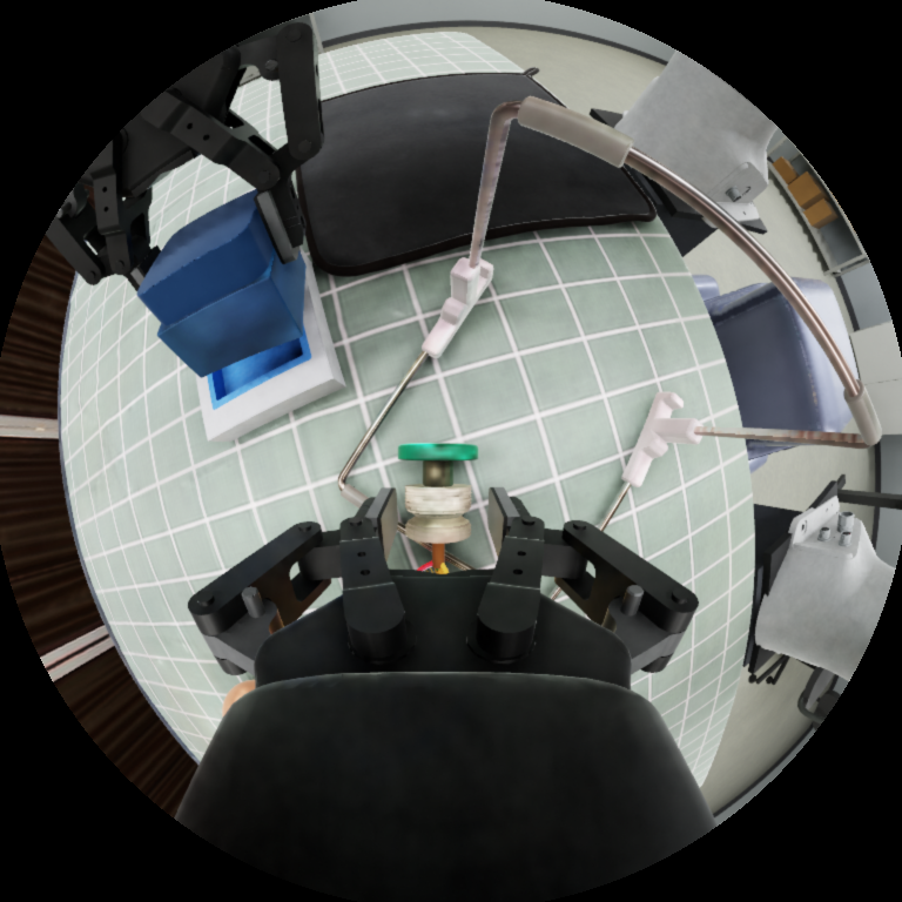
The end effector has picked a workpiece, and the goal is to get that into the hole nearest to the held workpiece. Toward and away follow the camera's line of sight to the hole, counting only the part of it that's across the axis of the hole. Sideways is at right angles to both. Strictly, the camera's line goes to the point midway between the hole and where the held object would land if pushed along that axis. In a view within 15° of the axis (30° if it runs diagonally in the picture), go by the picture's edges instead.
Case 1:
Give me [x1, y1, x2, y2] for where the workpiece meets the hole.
[90, 170, 400, 480]
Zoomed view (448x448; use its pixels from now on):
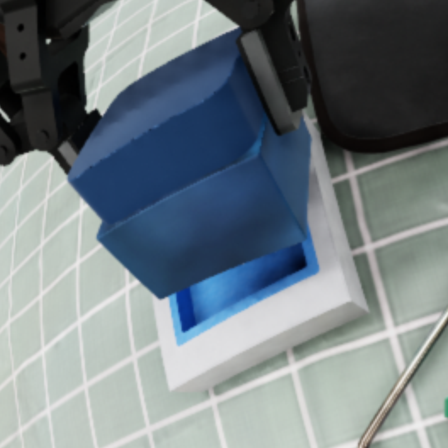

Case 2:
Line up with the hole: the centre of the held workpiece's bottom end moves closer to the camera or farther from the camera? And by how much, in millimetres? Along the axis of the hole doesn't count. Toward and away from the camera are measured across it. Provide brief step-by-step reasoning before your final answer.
Leading end at (235, 210), hole at (226, 233)
Gap along the axis ≈ 14.2 mm
Pushed straight in, it lands at (253, 223)
Its miss has a component of 16.2 px closer to the camera
Scale that way ≈ 1.7 px/mm
Offset = 16.2 / 1.7 = 9.5 mm
=> 9.5 mm farther

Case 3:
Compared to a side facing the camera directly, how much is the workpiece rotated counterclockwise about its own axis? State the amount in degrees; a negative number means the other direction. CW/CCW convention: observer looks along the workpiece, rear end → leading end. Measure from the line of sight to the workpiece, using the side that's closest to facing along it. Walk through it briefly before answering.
Across its leading end, its midline runs from (171, 239) to (309, 181)
Square to the camera, that would run from (172, 263) to (302, 162)
So it's rolled about 27° clockwise
=> -27

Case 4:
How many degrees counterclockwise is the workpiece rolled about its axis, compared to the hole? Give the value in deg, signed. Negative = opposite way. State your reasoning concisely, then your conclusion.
Across its leading end, its midline runs from (171, 239) to (309, 181)
Matched to the hole, that would run from (170, 244) to (309, 177)
So it's rolled about 5° clockwise
=> -5

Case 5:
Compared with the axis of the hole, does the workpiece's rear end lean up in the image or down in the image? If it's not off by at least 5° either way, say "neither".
Up

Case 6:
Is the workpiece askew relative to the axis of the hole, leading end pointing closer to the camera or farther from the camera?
Closer
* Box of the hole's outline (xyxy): [165, 140, 307, 333]
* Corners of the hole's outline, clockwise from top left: (165, 209), (280, 140), (307, 266), (182, 333)
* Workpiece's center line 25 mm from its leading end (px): (205, 164)
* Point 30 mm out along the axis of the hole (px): (185, 207)
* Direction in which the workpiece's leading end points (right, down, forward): [0.02, 0.35, 0.94]
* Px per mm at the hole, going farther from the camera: 1.7
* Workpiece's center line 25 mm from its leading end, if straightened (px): (199, 184)
